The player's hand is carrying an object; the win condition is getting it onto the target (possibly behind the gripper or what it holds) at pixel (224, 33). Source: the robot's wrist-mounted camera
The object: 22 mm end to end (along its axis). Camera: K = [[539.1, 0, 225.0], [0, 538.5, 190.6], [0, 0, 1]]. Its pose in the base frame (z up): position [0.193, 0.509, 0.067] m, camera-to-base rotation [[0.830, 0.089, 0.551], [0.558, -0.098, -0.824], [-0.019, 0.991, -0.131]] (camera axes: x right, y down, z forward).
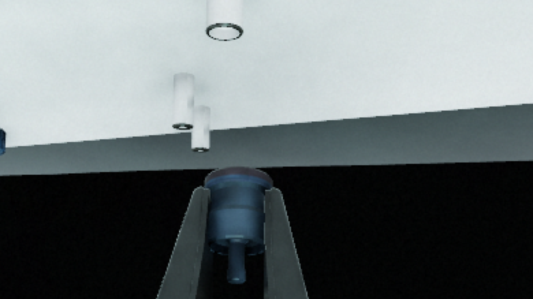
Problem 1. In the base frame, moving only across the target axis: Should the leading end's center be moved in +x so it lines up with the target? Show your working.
Move right ≈ -3.6 mm, along [0.83, 0.56, 0.00]
Move away from the camera ≈ 1.5 mm, along [0.56, -0.83, 0.00]
x: -3.6 × 0.83 + 1.5 × 0.56 = -2.1 mm
Answer: No

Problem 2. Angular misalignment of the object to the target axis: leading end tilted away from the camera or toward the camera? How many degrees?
16 deg away

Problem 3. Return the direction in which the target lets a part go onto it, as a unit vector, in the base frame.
[0.00, 0.00, -1.00]

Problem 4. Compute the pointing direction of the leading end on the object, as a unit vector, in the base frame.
[0.16, -0.21, -0.96]

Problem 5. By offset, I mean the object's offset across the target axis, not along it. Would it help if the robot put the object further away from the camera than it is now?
Yes

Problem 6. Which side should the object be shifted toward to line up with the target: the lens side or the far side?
the far side
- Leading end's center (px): (238, 180)
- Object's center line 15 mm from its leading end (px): (236, 248)
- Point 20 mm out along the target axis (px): (222, 121)
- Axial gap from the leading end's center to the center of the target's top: 32.9 mm
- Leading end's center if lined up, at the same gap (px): (221, 180)
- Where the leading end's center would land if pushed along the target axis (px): (241, 30)
